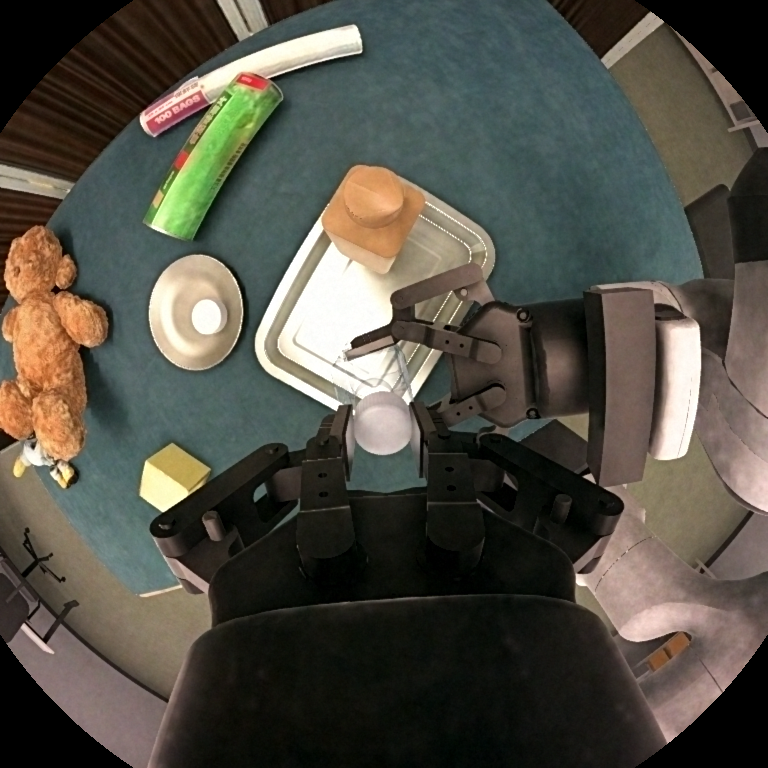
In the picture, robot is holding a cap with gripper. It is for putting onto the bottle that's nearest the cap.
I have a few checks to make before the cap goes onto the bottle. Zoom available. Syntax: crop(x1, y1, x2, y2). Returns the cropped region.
crop(320, 340, 430, 450)
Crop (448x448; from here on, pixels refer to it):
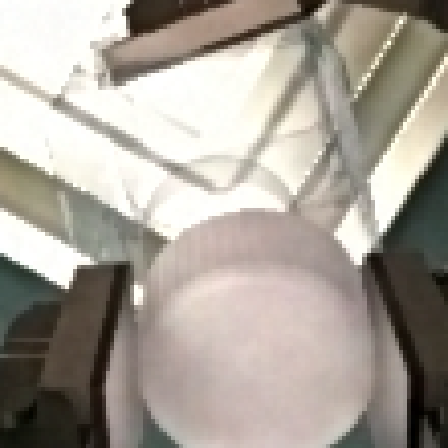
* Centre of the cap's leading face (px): [253, 309]
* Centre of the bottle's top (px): [221, 228]
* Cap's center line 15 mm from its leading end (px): [258, 371]
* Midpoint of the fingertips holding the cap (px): [252, 350]
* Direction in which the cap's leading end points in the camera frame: [-0.04, -0.40, 0.92]
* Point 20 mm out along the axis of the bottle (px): [222, 273]
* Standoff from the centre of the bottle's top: 28 mm
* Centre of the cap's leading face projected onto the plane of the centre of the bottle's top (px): [247, 242]

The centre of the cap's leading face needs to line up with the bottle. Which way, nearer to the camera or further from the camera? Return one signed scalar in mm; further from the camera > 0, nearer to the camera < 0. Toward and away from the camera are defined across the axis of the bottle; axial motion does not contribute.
-2
